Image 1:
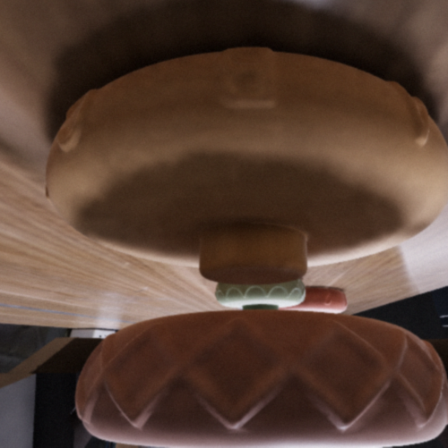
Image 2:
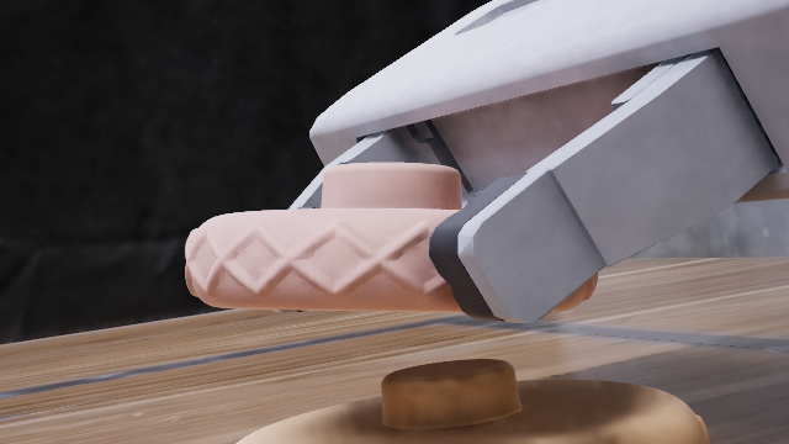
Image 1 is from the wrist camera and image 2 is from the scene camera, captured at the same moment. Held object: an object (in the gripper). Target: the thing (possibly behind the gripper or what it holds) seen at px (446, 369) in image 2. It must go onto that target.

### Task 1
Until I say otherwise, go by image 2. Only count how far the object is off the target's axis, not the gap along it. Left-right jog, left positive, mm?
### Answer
-9.2 mm

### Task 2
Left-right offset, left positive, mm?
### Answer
9.2 mm

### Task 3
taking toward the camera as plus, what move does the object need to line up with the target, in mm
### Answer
-7.1 mm

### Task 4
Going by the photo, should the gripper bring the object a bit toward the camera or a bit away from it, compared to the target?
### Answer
A bit away from the camera, 7.1 mm.

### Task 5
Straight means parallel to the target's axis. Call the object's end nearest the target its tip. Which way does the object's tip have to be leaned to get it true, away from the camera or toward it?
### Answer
Away

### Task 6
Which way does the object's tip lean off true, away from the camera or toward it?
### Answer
Toward

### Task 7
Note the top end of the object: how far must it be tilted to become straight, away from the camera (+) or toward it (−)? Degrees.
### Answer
-4.6°

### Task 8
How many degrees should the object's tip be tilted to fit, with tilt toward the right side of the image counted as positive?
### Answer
7.3°

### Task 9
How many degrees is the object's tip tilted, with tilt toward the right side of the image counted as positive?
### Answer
-7.3°

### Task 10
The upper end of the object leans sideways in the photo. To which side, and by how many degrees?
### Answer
Right, 7.3°
